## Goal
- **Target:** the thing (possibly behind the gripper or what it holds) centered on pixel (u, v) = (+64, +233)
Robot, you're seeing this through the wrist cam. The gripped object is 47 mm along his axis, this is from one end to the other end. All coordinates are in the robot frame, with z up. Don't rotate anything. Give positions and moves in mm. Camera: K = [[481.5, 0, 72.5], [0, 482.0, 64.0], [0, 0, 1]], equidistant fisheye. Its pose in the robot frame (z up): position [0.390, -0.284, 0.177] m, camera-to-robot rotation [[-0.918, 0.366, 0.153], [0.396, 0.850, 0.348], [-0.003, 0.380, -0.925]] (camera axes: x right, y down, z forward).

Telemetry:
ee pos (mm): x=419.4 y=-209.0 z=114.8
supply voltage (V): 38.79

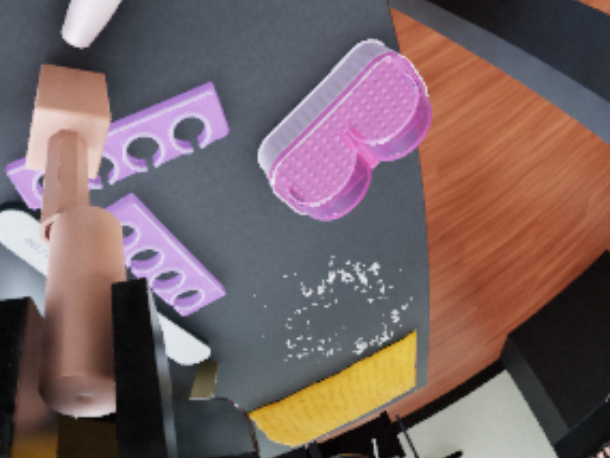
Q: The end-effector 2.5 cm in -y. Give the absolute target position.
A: x=419.4 y=-234.0 z=114.8

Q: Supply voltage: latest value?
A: 38.79 V

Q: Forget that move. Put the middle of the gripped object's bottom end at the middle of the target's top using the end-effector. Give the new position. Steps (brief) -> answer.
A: Now at x=419.4 y=-209.0 z=114.8
Move by x=6.6 y=1.1 z=-4.2
x: 419.4 + 6.6 = 426.0
y: -209.0 + 1.1 = -207.9
z: 114.8 - 4.2 = 110.6
Final answer: x=426.0 y=-207.9 z=110.6
